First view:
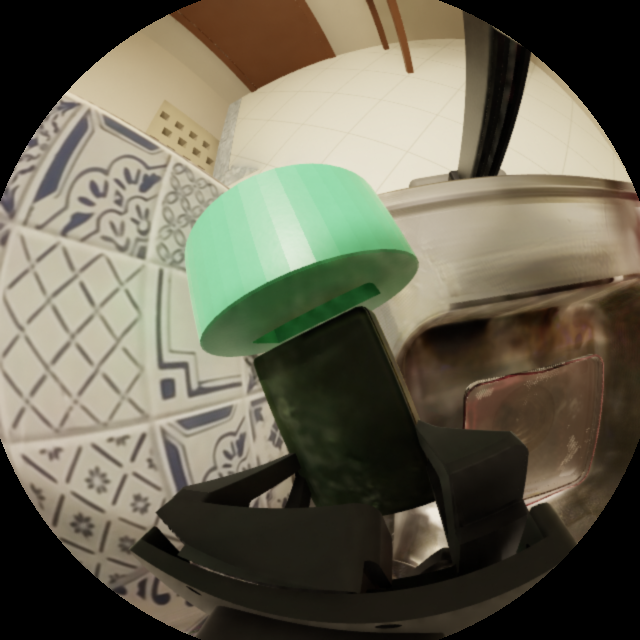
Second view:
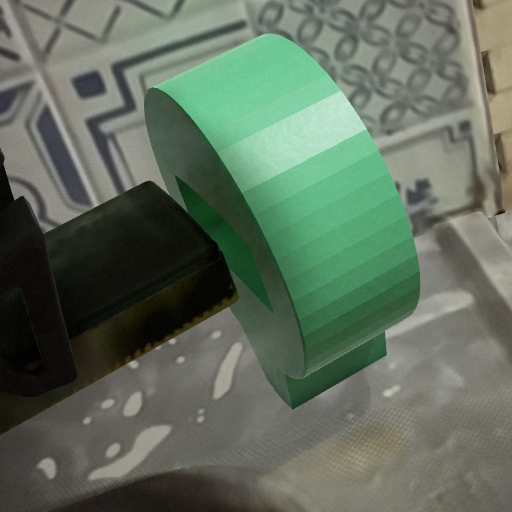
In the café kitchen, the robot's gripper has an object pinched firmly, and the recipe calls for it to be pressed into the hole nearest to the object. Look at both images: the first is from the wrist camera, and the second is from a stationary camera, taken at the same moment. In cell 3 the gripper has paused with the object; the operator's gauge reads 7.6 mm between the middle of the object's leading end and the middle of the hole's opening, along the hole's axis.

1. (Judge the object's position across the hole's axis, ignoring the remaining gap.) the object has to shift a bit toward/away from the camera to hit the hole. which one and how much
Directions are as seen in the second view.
toward, 1.7 mm
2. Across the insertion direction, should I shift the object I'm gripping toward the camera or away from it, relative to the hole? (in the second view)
I should shift it toward the camera.
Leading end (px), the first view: (309,333)
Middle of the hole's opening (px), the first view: (315,317)
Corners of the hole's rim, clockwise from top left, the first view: (246,343), (370,279), (380,293), (278,343)
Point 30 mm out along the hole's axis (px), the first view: (335,369)
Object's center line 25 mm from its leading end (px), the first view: (327,378)
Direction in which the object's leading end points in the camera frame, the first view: [-0.38, -0.90, 0.23]
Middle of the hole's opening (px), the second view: (219,237)
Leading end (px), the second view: (194,232)
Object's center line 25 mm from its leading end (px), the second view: (136,263)
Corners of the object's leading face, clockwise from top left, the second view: (151,173), (219,238), (241,297), (172,226)
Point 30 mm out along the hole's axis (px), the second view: (150,274)
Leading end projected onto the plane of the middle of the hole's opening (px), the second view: (211,223)
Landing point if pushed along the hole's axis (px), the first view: (304,320)
